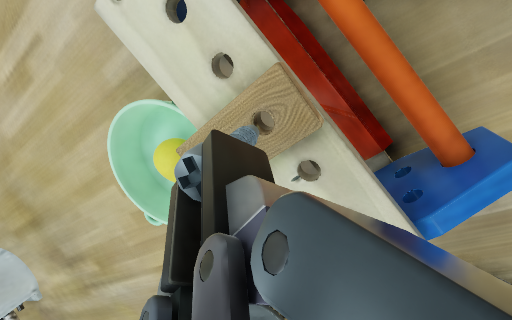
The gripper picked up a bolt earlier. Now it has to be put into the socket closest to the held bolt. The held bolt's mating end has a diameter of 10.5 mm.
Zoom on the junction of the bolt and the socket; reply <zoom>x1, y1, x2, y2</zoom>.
<zoom>210, 80, 310, 180</zoom>
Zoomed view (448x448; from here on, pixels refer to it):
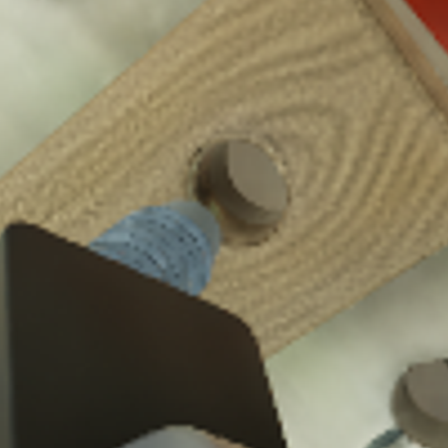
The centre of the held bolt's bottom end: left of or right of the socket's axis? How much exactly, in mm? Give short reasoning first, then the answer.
Leading end at [187, 234], socket at [234, 194]
Gap along the axis ≈ 17.4 mm
Pushed straight in, it lands at [235, 194]
Its miss has a component of 1.2 px right
Scale that way ≈ 7.69 px/mm
Offset = 1.2 / 7.69 = 0.2 mm
=> 0.2 mm right
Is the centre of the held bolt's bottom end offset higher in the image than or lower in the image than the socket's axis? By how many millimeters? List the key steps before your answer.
Leading end at [187, 234], socket at [234, 194]
Gap along the axis ≈ 17.4 mm
Pushed straight in, it lands at [235, 194]
Its miss has a component of 0.6 px down in the image
Scale that way ≈ 7.84 px/mm
Offset = 0.6 / 7.84 = 0.1 mm
=> 0.1 mm lower
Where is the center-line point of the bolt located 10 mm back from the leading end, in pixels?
[155, 262]
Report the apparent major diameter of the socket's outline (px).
107
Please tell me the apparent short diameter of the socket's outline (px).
98
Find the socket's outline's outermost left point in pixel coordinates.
[183, 189]
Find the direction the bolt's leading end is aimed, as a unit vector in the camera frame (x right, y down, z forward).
[0.32, -0.38, 0.87]
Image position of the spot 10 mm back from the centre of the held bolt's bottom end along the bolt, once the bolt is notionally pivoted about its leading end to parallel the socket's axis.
[154, 262]
